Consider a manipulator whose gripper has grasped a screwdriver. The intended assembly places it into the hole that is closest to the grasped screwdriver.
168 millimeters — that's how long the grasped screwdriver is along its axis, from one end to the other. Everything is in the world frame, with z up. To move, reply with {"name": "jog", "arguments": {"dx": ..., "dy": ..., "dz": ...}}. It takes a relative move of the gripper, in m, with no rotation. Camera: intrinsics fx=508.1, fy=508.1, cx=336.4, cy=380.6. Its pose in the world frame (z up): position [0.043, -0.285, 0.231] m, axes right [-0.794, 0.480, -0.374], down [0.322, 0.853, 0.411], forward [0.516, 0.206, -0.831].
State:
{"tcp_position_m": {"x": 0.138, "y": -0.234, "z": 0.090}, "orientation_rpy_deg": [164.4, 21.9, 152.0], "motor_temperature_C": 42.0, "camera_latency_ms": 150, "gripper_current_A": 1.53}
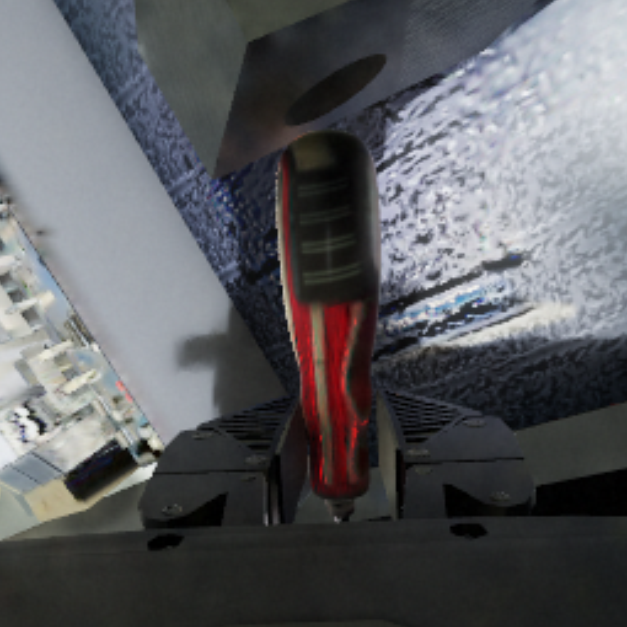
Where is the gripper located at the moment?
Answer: {"x": 0.138, "y": -0.234, "z": 0.090}
